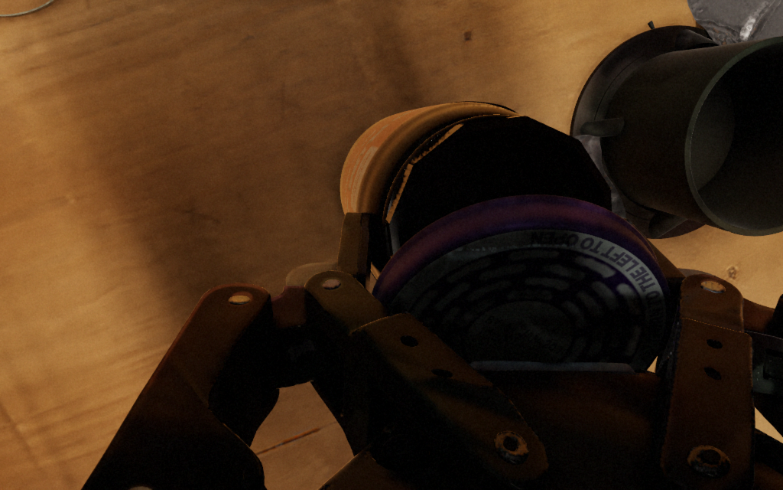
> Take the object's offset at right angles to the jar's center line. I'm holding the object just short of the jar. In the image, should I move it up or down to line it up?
up

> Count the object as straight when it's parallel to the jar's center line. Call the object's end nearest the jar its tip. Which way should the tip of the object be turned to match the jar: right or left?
Left

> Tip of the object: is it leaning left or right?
Right.

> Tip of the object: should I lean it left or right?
Left.

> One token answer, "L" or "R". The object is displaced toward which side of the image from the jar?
L

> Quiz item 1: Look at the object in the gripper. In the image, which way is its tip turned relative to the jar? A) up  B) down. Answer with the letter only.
A
